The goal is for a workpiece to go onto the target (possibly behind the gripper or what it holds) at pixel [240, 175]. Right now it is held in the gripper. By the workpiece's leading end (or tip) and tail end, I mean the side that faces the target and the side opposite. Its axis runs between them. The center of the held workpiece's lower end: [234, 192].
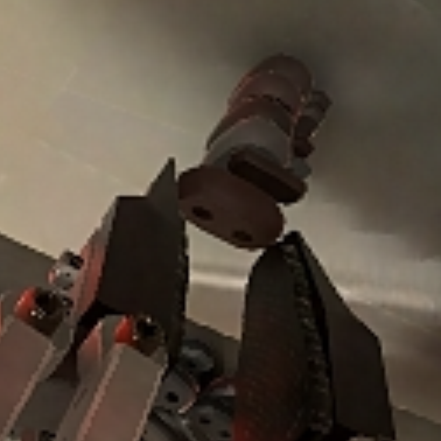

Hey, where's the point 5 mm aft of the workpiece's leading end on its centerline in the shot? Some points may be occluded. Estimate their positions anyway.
[226, 214]
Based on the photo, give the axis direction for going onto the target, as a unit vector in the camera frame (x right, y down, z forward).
[0.20, -0.71, 0.67]
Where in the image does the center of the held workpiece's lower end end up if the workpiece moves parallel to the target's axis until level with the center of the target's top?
[241, 166]
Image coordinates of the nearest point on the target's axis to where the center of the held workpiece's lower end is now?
[233, 201]
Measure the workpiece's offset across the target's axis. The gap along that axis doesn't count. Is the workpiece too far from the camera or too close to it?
Too close to the camera, by 2.4 mm.
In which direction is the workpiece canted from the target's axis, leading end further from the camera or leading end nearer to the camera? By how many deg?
12 deg nearer
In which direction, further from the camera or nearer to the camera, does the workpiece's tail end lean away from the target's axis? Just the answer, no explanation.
further
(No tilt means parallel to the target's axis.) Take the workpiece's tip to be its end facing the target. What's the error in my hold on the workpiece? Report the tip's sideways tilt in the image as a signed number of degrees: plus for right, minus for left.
5°
